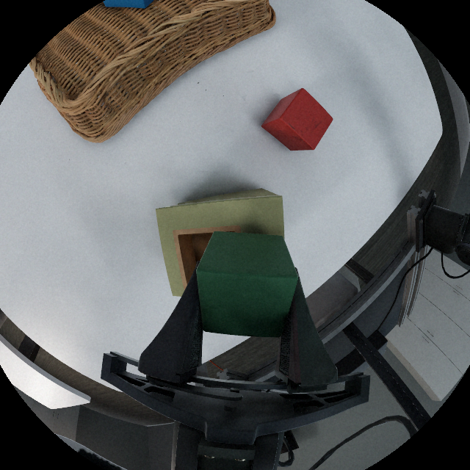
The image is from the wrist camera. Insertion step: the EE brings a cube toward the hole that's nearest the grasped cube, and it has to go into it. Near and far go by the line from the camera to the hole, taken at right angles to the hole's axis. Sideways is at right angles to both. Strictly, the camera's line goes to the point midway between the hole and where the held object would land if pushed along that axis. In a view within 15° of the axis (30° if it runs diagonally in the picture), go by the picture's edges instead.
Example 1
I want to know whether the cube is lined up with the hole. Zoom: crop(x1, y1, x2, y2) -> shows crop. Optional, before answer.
crop(130, 160, 360, 390)
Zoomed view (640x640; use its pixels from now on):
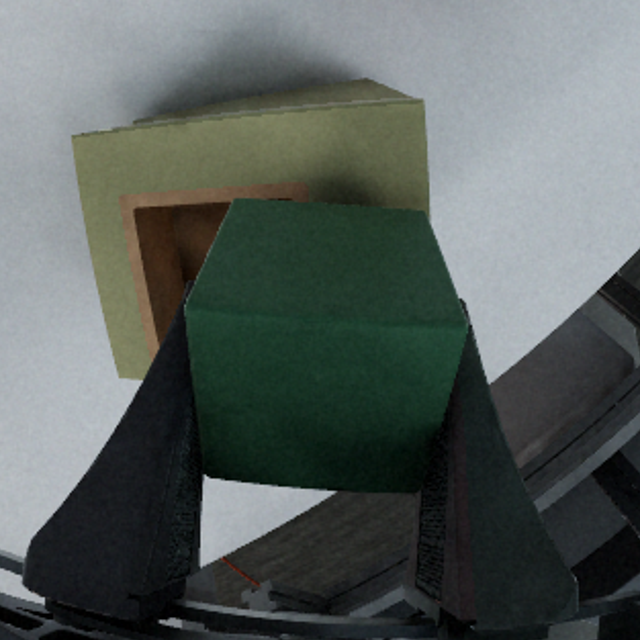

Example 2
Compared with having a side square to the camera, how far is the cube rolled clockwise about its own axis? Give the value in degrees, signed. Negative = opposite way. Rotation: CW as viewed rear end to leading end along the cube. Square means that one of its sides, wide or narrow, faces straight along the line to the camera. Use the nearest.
0

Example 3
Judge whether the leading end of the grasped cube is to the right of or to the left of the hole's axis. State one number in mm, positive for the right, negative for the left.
26.8

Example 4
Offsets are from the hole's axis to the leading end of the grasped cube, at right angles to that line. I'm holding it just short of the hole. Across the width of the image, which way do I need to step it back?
To the left.

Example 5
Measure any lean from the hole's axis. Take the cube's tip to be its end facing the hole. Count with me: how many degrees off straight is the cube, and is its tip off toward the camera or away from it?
7 degrees, toward the camera.

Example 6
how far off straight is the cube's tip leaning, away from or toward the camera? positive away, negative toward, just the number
-7°

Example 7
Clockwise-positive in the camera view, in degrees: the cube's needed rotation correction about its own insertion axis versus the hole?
-9°

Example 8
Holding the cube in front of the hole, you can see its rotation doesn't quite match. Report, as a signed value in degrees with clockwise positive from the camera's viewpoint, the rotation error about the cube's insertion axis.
+9 degrees

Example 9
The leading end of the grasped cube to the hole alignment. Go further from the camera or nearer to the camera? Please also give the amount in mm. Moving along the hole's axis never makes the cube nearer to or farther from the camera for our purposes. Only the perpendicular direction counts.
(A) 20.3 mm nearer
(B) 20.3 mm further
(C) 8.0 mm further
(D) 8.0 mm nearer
B

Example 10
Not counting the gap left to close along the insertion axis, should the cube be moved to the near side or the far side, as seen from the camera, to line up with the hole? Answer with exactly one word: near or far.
far

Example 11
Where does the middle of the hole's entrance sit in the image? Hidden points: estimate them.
[220, 283]

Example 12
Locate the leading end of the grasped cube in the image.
[324, 285]

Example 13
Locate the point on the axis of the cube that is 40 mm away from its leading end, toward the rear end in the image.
[317, 385]

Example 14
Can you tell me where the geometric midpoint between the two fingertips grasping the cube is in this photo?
[324, 308]

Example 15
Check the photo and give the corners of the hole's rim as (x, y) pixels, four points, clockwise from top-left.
[132, 207], [294, 197], [309, 355], [159, 353]

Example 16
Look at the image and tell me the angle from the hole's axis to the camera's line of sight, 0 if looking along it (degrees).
27°

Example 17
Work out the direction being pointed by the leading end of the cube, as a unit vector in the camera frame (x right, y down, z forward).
[0.09, -0.39, 0.91]

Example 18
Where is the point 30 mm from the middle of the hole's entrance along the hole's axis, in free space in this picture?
[186, 325]

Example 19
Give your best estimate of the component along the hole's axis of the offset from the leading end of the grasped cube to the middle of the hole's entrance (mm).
11.0 mm

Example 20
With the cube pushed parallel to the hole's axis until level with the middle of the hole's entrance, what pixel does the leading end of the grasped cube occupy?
[328, 272]
